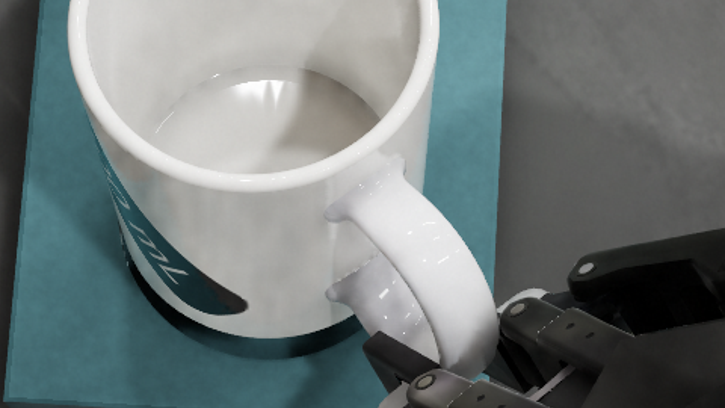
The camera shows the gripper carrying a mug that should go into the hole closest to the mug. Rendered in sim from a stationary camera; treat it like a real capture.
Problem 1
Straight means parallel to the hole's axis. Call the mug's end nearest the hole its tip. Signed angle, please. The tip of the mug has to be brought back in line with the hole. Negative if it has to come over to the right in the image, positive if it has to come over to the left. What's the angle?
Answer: 2°
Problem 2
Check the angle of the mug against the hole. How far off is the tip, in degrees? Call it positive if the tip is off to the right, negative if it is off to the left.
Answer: +2°
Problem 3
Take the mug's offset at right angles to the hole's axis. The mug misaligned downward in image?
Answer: No
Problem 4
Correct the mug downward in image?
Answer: Yes
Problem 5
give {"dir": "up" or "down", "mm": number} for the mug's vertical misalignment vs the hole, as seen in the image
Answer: {"dir": "up", "mm": 1}
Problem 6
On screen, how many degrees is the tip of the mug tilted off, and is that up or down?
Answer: 11°, down
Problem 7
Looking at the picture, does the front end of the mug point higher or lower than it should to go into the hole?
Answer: lower
